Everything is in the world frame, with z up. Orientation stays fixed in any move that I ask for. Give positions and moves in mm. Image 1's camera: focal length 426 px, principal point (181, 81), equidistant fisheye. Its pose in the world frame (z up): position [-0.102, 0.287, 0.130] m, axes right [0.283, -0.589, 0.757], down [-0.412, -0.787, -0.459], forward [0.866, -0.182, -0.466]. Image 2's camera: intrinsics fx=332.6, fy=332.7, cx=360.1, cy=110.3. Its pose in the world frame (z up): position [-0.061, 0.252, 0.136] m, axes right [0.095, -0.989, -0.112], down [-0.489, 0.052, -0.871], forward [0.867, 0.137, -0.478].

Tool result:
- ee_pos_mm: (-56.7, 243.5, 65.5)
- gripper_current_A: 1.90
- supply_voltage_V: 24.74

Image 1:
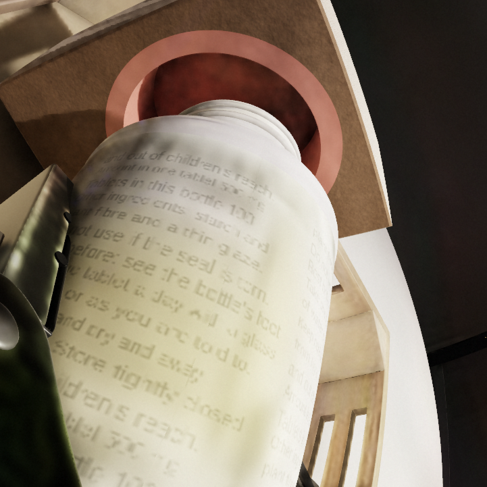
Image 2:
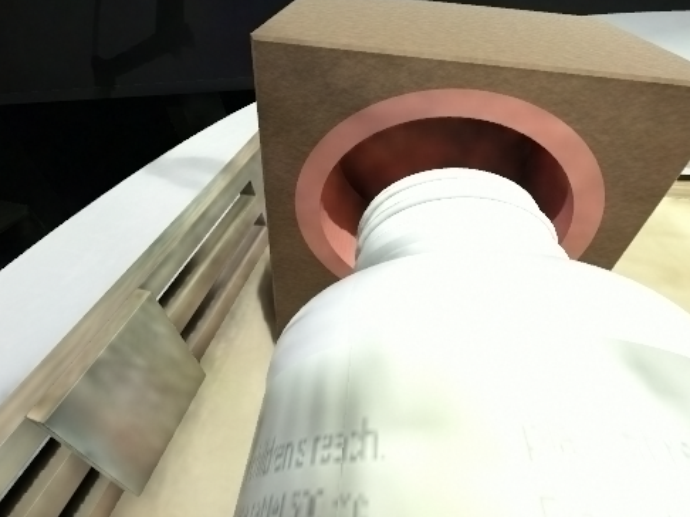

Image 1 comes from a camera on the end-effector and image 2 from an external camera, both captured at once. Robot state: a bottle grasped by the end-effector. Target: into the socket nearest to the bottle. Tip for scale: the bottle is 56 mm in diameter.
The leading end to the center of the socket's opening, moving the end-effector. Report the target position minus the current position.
(8.1, 0.7, -6.5)
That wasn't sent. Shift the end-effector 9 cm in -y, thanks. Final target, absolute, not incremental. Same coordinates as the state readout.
(-56.7, 153.5, 65.5)
